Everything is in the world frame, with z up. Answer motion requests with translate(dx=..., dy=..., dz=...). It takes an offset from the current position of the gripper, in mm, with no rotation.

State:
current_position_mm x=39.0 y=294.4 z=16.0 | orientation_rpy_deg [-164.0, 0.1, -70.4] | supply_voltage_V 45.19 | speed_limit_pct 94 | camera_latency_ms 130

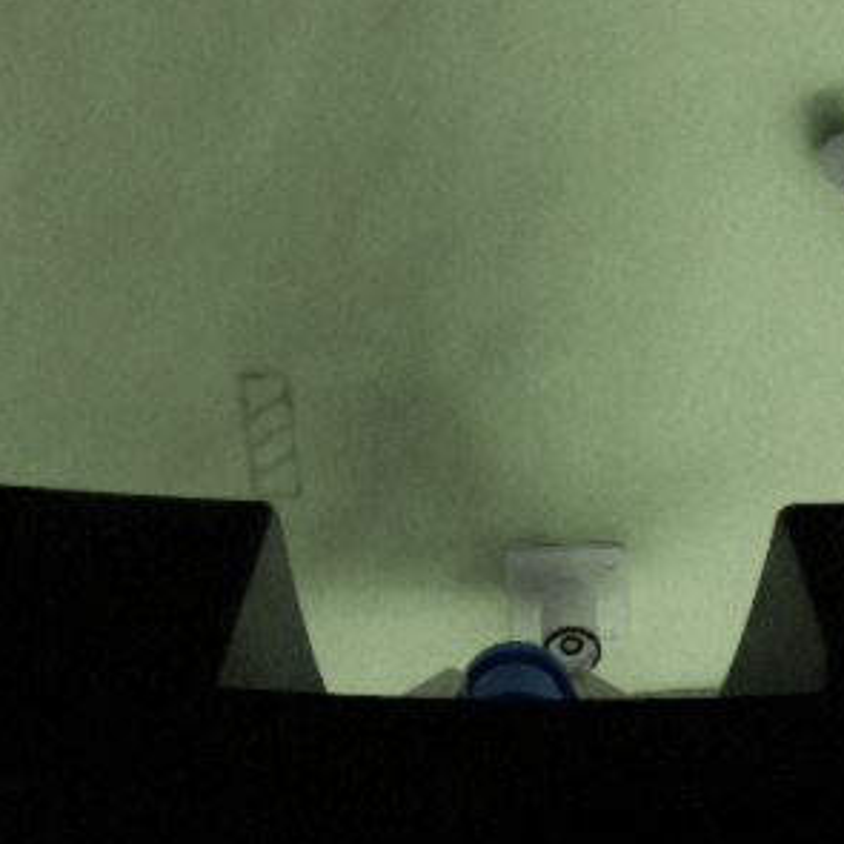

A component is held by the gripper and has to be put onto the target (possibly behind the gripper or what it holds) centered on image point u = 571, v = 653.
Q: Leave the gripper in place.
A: translate(dx=0.0, dy=0.0, dz=0.0)

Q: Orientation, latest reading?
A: [-164.0, 0.1, -70.4]
